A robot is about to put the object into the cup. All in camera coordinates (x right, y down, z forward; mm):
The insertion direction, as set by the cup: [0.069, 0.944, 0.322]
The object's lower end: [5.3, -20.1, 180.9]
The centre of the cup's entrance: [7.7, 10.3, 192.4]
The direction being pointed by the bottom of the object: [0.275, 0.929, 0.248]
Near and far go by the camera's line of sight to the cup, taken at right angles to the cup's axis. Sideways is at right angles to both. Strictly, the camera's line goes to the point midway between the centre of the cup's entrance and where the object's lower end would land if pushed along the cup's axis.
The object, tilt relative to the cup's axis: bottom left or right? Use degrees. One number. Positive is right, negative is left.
12

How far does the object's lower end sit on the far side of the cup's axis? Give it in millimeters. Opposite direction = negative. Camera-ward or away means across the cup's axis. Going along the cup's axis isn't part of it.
-1.1

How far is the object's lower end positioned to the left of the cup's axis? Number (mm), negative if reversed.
0.1

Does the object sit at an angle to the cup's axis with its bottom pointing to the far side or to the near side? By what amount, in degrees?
near side, 4°
